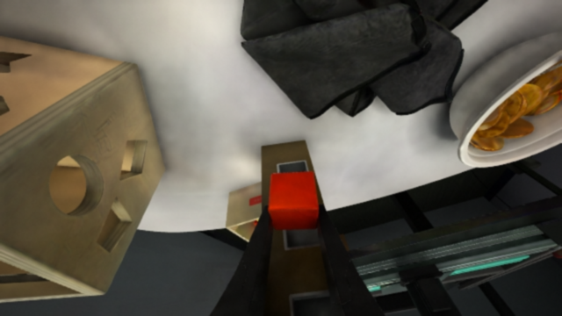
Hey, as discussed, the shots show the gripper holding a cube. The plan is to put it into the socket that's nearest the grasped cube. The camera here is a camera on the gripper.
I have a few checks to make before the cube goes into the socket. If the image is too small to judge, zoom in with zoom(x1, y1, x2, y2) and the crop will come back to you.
zoom(240, 180, 340, 280)
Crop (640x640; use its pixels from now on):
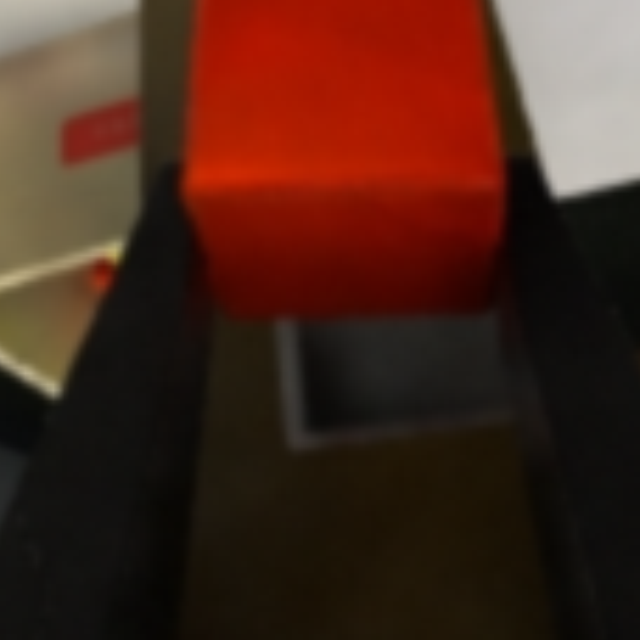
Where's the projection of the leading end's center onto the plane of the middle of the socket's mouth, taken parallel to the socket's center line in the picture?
(364, 307)
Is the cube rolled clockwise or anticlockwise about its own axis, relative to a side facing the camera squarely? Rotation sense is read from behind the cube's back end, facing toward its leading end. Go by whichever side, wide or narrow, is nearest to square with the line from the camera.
Clockwise
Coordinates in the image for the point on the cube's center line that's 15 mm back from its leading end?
(345, 131)
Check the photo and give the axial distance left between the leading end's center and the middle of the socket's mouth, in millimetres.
30.7
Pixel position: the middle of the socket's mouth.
(402, 302)
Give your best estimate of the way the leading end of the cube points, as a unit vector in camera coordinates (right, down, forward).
[0.11, 0.70, 0.71]
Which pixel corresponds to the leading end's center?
(352, 199)
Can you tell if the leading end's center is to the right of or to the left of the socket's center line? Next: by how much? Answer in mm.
5.2 mm left
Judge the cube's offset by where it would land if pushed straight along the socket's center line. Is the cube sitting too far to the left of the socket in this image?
Yes
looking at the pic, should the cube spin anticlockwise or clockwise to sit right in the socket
anticlockwise
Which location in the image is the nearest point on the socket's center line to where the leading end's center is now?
(396, 192)
